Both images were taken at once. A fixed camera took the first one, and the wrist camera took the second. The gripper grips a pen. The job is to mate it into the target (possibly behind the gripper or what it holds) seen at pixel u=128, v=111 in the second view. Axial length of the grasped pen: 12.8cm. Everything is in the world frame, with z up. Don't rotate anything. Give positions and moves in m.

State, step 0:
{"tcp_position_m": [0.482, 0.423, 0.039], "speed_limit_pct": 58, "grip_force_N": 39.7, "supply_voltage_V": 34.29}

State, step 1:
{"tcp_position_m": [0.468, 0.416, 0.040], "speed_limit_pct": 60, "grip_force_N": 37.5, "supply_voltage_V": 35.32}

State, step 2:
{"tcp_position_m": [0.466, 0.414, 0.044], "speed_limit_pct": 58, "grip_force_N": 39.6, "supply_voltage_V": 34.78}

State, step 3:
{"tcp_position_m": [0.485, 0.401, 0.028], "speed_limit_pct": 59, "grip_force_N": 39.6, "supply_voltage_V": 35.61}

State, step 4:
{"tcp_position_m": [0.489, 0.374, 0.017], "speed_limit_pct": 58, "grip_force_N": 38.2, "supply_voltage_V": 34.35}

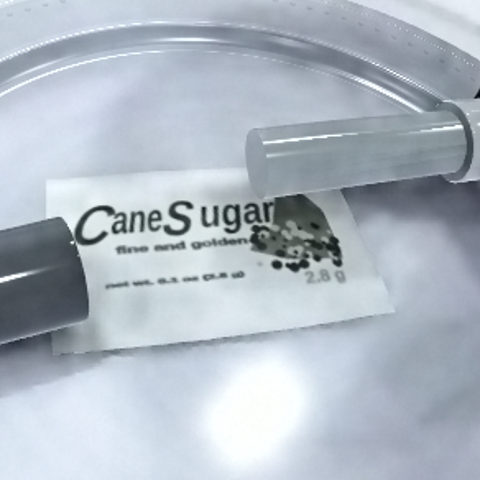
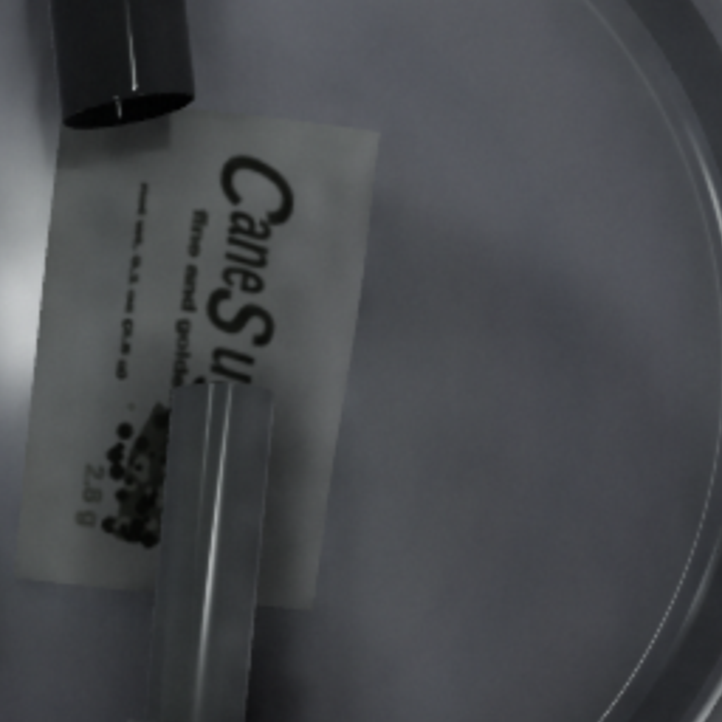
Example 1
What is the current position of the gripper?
[0.489, 0.374, 0.017]
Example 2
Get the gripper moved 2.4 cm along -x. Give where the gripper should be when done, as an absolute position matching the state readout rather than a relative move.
[0.465, 0.374, 0.017]
